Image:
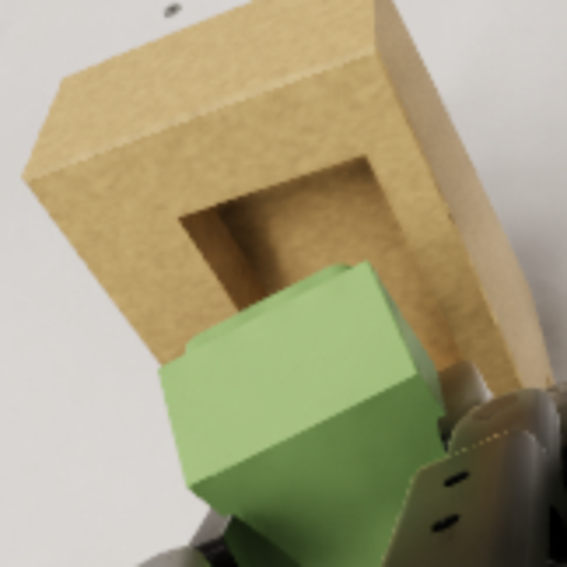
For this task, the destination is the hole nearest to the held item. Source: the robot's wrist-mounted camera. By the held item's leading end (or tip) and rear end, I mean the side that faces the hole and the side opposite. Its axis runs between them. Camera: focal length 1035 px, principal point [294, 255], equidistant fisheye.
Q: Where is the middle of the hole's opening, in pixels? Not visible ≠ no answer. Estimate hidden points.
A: [346, 324]
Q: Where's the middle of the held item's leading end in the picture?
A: [338, 396]
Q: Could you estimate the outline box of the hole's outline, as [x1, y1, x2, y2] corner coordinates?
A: [177, 154, 488, 452]
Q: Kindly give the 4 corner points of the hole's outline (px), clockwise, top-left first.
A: [177, 217], [365, 154], [488, 412], [331, 452]
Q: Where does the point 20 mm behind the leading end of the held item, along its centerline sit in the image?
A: [378, 501]
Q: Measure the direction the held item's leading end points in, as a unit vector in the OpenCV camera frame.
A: [-0.27, -0.69, 0.67]
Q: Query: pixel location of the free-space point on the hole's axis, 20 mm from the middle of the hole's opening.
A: [346, 410]
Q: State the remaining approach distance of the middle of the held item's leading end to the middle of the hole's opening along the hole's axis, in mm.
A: 21 mm
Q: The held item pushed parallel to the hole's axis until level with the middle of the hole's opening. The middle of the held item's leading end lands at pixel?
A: [340, 303]
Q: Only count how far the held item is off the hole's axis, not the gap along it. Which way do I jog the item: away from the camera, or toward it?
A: away
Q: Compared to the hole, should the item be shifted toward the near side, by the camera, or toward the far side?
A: Toward the far side, 5 mm.
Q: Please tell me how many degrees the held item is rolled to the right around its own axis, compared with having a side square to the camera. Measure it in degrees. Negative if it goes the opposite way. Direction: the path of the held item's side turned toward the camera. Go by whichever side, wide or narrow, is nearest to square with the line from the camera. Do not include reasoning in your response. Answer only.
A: -11
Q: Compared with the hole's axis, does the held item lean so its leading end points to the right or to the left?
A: Left
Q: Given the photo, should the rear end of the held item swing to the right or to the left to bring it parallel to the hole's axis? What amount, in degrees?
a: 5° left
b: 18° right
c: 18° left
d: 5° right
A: c
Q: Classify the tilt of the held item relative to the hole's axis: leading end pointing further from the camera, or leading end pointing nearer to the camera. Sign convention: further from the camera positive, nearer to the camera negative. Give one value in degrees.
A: -6
